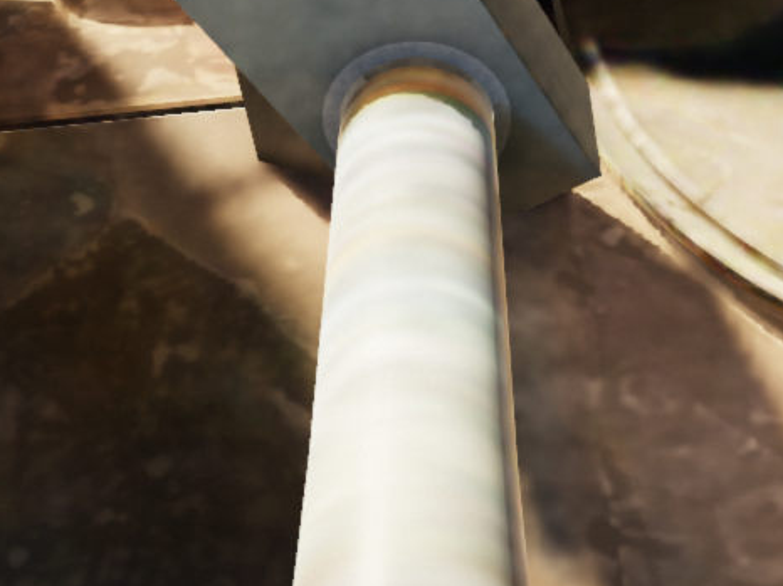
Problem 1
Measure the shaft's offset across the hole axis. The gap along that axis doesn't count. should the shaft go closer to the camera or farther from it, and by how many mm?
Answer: farther from the camera, 2.2 mm

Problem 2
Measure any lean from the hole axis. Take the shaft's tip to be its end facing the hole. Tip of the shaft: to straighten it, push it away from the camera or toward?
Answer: Toward

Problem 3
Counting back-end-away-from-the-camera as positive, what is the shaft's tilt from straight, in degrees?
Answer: -7 degrees

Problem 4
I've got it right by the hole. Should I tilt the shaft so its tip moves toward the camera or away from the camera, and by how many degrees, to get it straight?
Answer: Tip toward the camera, 7°
